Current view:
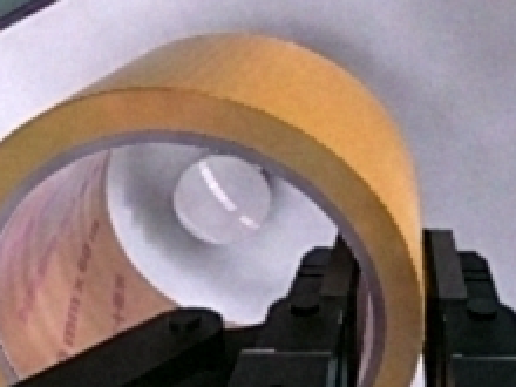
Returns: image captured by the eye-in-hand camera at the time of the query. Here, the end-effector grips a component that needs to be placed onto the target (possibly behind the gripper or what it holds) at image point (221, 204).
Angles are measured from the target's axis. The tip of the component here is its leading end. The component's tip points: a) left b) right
b

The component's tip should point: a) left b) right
a

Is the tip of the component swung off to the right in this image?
Yes.

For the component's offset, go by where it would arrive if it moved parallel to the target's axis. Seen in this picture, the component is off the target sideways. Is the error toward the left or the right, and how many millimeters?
Toward the right, 6 mm

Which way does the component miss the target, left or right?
right

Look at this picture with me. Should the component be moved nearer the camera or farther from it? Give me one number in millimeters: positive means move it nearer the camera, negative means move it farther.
-10 mm

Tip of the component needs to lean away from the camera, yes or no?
Yes

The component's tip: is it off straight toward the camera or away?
Toward, by 4°.
